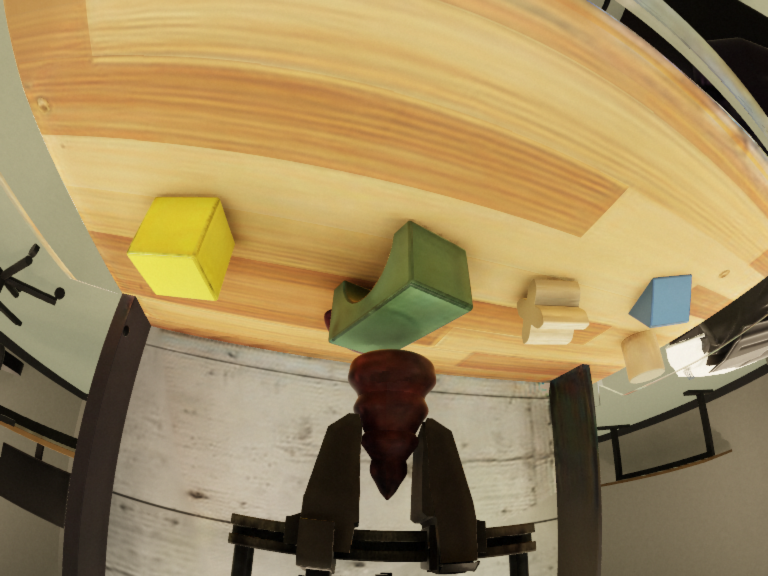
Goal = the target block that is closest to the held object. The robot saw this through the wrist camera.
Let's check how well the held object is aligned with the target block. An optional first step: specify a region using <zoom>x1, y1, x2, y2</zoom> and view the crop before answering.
<zoom>250, 216, 610, 576</zoom>
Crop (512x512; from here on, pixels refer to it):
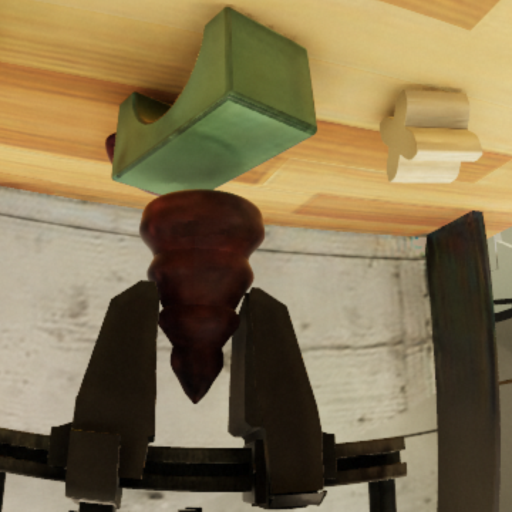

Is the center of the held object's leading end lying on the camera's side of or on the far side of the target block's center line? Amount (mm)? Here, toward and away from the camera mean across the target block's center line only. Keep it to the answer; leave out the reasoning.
Far side, 2.2 mm

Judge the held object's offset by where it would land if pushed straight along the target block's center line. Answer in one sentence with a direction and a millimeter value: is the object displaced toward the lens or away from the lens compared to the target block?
It is displaced 2.2 mm away from the lens.
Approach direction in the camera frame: [0.03, -0.84, 0.54]

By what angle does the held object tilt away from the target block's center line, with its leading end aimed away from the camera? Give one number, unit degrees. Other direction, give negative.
0

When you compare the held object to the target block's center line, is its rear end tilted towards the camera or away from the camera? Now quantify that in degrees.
0°
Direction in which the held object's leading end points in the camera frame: [0.04, -0.84, 0.53]
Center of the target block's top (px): [204, 161]
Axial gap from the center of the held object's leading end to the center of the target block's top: 12.9 mm
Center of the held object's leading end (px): [202, 206]
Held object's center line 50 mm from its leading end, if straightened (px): [197, 393]
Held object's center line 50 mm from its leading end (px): [195, 393]
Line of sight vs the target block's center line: 64°
